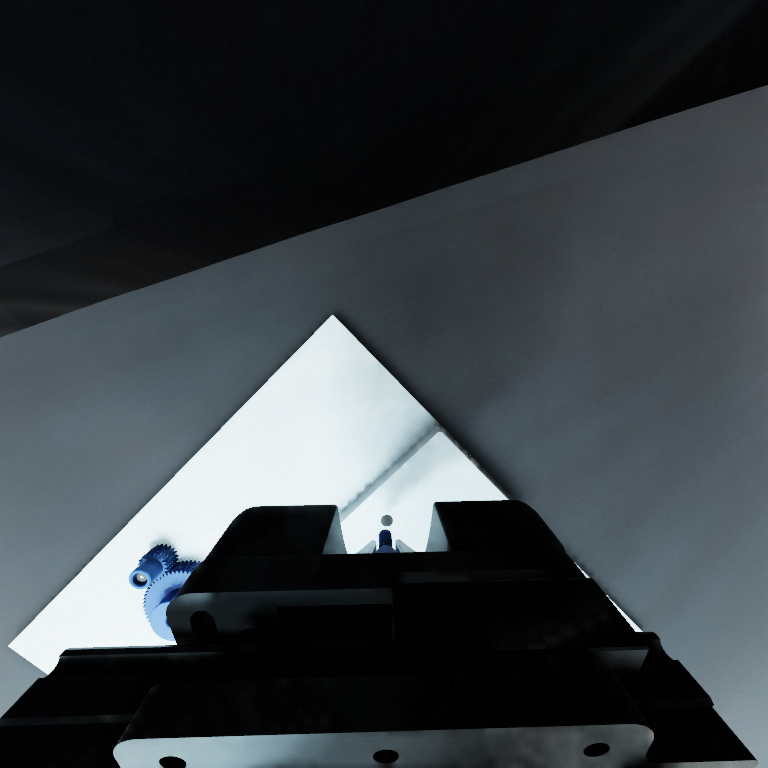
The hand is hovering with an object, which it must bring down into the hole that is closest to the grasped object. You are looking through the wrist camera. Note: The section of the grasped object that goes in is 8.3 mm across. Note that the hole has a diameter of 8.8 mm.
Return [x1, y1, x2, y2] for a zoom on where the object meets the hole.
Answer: [330, 490, 430, 590]
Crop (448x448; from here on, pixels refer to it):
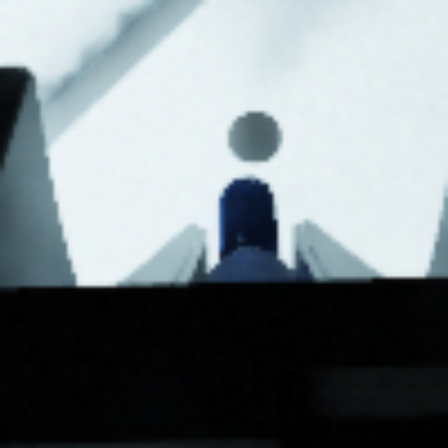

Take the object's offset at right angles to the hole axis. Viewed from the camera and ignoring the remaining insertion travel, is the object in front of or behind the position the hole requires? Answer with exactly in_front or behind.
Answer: in_front

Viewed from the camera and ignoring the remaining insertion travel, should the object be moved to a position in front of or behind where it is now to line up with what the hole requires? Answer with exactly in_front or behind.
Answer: behind
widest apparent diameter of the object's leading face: 58 px
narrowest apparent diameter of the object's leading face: 56 px
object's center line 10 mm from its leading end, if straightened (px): x=248, y=256
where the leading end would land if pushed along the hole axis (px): x=244, y=117
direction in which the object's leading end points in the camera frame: [-0.02, 0.04, 1.00]
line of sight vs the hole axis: 36 degrees
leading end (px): x=247, y=202

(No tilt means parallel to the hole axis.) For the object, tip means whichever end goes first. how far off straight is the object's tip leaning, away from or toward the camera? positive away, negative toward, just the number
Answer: +9°

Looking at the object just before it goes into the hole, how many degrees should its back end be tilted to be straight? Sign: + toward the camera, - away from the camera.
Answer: -9°
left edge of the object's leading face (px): x=218, y=204
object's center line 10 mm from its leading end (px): x=248, y=246

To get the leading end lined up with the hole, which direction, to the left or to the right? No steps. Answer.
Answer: right
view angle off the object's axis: 30 degrees
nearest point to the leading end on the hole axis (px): x=258, y=225
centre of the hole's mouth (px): x=254, y=138
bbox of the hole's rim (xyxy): [227, 112, 282, 163]
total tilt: 9 degrees
